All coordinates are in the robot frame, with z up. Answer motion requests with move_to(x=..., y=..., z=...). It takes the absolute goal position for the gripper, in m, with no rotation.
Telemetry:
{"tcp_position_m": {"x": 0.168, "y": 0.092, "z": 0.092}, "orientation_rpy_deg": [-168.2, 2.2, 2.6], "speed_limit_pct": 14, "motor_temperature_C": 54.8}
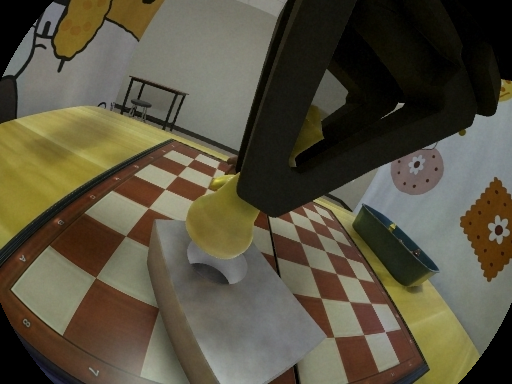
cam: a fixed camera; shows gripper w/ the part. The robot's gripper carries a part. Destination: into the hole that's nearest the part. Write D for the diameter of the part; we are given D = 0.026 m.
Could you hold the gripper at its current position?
move_to(x=0.168, y=0.092, z=0.092)
